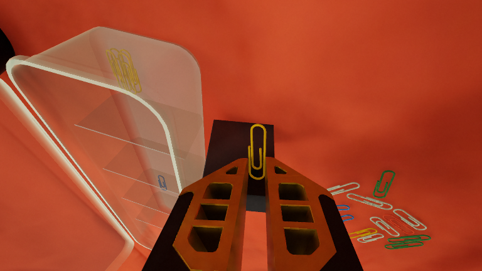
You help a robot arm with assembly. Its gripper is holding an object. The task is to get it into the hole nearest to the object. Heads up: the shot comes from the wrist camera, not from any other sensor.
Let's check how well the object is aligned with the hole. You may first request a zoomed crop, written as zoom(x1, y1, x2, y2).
zoom(200, 120, 310, 230)
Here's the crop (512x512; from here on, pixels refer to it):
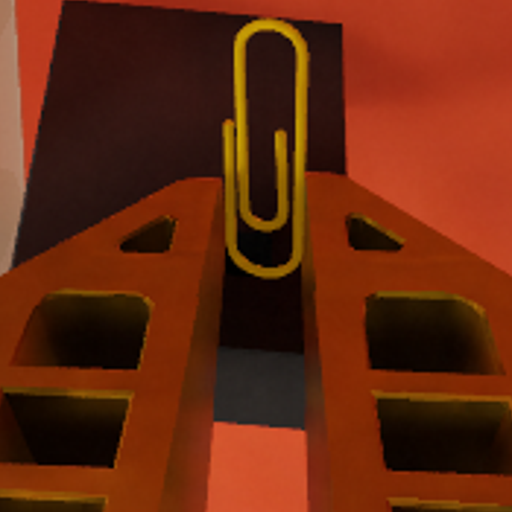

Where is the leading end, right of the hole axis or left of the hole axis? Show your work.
Leading end at (264, 276), hole at (215, 250)
Gap along the axis ≈ 5.6 mm
Pushed straight in, it lands at (259, 300)
Its miss has a component of 51.7 px right
Scale that way ≈ 8.2 px/mm
Offset = 51.7 / 8.2 = 6.3 mm
Answer: Right

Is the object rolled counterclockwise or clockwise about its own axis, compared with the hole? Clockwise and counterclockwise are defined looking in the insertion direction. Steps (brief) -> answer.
Across its leading end, its midline runs from (237, 272) to (291, 280)
Matched to the hole, that would run from (236, 275) to (292, 276)
So it's rolled about 11° clockwise
Answer: Clockwise

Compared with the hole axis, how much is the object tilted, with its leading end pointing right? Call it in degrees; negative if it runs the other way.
+9

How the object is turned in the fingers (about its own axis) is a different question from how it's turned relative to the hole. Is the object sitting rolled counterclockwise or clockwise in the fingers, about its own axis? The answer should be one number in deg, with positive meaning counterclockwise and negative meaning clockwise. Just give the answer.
-10

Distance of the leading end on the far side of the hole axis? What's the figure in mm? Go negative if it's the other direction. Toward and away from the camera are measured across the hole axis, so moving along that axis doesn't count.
-5.7

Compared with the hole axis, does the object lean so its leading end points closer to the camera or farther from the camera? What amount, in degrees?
15° closer

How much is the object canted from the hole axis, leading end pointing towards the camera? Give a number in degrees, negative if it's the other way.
+15

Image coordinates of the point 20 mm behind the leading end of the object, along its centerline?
(262, 138)

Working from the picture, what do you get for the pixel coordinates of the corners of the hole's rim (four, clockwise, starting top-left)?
(160, 223), (273, 234), (272, 278), (155, 268)

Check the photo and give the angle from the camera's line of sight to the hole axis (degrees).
32

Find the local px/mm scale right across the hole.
8.1

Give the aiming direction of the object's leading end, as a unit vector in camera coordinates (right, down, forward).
[0.04, 0.84, 0.54]
